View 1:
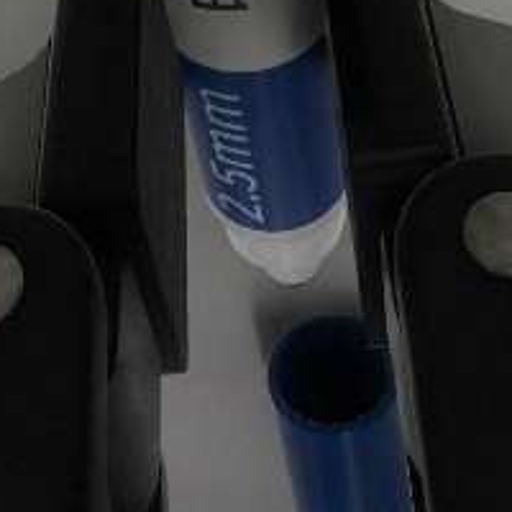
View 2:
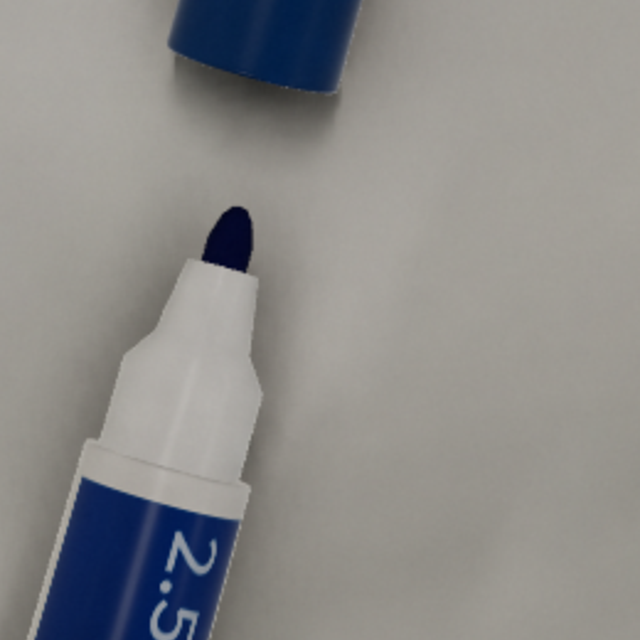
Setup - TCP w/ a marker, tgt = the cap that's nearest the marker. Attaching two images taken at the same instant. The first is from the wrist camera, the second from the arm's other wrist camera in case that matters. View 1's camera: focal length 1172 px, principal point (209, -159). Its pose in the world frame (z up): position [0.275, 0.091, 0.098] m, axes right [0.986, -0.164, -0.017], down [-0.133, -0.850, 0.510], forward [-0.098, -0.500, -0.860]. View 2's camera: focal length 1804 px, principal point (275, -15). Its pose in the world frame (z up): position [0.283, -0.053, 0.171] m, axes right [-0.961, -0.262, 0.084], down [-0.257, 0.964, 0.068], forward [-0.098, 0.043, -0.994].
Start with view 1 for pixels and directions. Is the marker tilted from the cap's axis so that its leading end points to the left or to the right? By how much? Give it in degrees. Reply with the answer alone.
Left, 1 degree
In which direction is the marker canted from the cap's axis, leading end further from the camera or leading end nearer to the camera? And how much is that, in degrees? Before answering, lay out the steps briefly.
If it were straight, the marker would be seen about 39° from end-on
It's seen about 25° from end-on
Its rear end leans 39 - 25 = 14° nearer to the camera, so its leading end points further from the camera
=> Further, 14 degrees
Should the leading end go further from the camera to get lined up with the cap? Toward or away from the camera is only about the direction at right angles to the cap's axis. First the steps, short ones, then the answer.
View 1: leading end at (295, 278), cap at (332, 370)
View 2: leading end at (240, 205), cap at (251, 70)
Let g be the gap along the axis, d the offset away from view 1's camera, and s the offset to the right in view 1
s ≈ -2.4 mm
In view 1 it looks 10.4 mm out along the axis: 0.58 g + 0.82 d + 0.01 s = 10.4
In view 2 it looks 12.5 mm out along the axis: 1.0 g - 0.1 d = 12.5
Solving: g = 12.9 mm, d = 3.6 mm
=> No
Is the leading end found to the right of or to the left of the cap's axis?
Left
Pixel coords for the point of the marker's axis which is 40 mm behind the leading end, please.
(262, 89)
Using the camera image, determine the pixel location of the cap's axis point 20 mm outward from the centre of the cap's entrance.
(312, 259)
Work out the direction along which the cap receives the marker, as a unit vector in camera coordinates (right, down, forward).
[0.16, 0.85, 0.50]
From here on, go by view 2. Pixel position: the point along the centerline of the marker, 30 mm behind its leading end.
(149, 528)
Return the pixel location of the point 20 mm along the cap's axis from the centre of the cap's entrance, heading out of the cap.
(194, 280)
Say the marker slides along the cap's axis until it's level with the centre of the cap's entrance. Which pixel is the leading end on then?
(276, 73)
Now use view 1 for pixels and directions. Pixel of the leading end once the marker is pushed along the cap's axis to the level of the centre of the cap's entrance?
(308, 347)
